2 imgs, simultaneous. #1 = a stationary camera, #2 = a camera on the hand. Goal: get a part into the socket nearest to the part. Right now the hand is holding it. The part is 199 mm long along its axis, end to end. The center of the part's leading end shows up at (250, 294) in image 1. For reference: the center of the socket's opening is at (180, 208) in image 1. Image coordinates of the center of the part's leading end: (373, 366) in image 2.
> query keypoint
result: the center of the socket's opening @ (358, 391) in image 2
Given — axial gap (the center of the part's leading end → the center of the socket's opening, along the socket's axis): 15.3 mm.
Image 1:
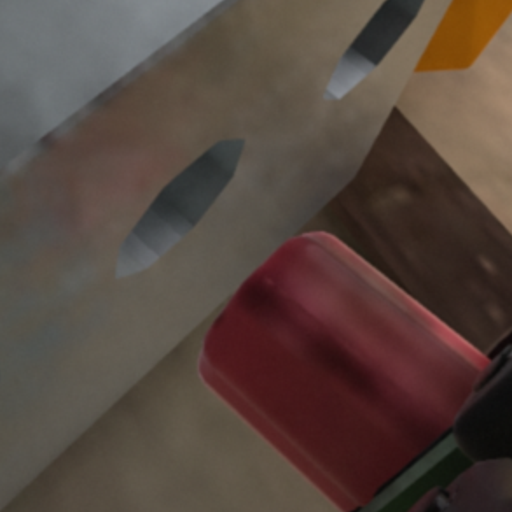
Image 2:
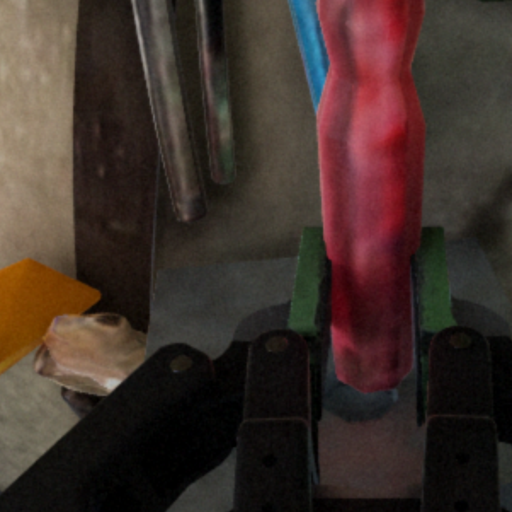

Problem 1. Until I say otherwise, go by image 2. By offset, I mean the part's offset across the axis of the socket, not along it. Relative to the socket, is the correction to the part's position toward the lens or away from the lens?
Away from the lens
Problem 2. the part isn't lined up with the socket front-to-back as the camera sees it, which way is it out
forward, toward the camera
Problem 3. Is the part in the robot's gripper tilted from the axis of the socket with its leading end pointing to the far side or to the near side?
Far side
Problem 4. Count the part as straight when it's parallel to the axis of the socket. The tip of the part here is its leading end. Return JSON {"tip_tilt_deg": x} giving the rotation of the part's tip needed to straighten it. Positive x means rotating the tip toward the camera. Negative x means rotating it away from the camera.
{"tip_tilt_deg": 3.1}
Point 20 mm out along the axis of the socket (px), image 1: (293, 312)
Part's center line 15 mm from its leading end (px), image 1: (348, 378)
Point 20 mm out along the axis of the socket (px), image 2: (356, 347)
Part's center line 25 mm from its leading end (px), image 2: (371, 306)
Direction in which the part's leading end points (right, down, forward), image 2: [0.00, 0.82, 0.57]
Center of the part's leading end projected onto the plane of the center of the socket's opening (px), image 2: (373, 399)
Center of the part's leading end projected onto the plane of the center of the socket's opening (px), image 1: (162, 213)
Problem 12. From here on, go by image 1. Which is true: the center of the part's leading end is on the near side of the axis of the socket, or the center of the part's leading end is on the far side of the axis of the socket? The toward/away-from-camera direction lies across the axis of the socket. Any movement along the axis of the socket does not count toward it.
Near side
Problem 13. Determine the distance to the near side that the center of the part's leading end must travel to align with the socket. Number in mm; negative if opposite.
-5.4
